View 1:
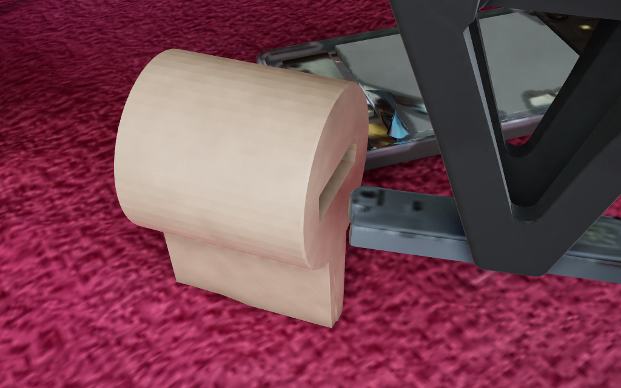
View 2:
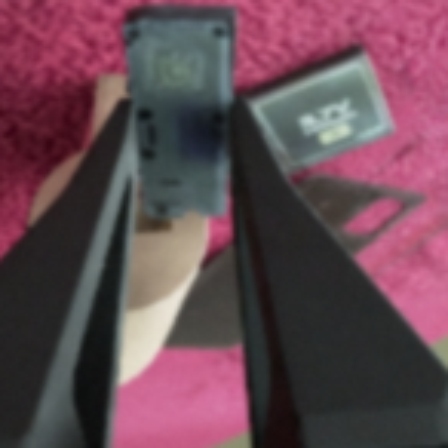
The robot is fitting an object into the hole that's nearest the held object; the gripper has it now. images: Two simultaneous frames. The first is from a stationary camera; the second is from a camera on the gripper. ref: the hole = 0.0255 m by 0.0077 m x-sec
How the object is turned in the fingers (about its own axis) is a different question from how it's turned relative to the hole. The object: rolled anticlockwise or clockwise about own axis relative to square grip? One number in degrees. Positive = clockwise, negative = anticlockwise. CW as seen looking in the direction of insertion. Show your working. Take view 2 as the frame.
Across its leading end, its midline runs from (149, 210) to (222, 213)
Square in the fingers, that would run from (148, 213) to (222, 210)
So it's rolled about 5° clockwise
Final answer: 5
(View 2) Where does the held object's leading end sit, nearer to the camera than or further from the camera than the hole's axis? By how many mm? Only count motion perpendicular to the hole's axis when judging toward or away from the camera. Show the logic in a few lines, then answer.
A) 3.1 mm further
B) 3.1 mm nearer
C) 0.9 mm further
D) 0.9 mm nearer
View 2: leading end at (185, 211), hole at (121, 219)
View 1: leading end at (347, 212), hole at (338, 177)
Let g be the gap along the axis, d the offset away from view 2's camera, and s the offset to the right in view 2
s ≈ 14.6 mm
In view 2 it looks 5.3 mm out along the axis: 0.5 g + 0.86 d - 0.07 s = 5.3
In view 1 it looks 3.5 mm out along the axis: 0.96 g + 0.08 d - 0.26 s = 3.5
Solving: g = 7.3 mm, d = 3.1 mm
Final answer: A
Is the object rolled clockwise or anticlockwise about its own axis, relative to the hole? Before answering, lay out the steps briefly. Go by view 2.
Across its leading end, its midline runs from (149, 210) to (222, 213)
Matched to the hole, that would run from (149, 218) to (221, 205)
So it's rolled about 14° clockwise
Final answer: clockwise
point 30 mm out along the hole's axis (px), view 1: (463, 205)
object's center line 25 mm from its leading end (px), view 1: (461, 227)
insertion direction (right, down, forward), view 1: [-0.93, -0.21, 0.30]
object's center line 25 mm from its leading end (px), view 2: (183, 148)
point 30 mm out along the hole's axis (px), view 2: (142, 149)
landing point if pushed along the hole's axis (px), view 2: (179, 227)
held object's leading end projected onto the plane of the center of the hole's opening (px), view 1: (315, 205)
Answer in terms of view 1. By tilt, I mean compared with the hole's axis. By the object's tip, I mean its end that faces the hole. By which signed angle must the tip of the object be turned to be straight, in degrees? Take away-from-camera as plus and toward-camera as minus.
+13°
